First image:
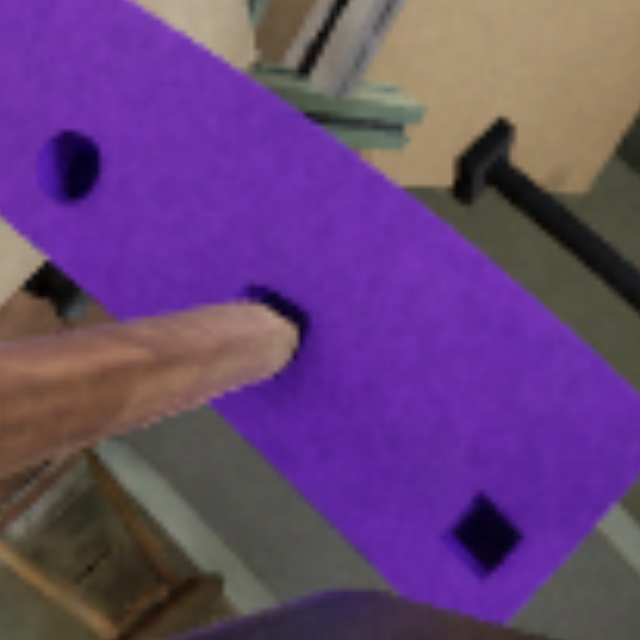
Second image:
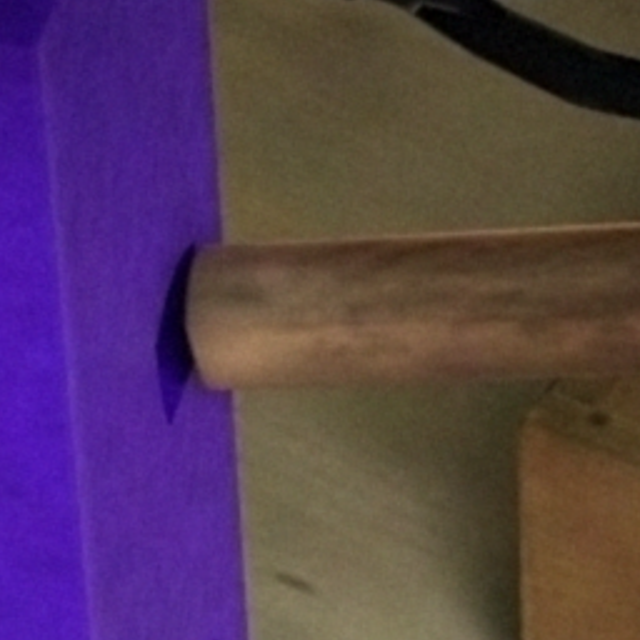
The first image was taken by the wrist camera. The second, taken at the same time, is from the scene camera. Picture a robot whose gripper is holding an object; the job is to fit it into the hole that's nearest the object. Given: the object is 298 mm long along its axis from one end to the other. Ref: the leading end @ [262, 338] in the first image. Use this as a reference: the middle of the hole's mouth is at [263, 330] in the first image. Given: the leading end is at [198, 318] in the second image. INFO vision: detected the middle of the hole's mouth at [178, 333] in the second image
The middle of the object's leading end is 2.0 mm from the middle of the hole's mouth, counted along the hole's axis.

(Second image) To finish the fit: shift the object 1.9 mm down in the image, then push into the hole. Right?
Not yet. Tilt the object's rear end 9.1° down in the image, pivoting on its leading end. Then make that move, and slide it straight in.
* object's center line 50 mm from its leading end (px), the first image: [162, 361]
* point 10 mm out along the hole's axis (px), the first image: [245, 325]
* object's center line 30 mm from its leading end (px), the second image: [476, 310]
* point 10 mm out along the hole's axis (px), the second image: [269, 346]
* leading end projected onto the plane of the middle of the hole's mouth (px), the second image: [180, 316]
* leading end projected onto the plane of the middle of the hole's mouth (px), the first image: [266, 339]
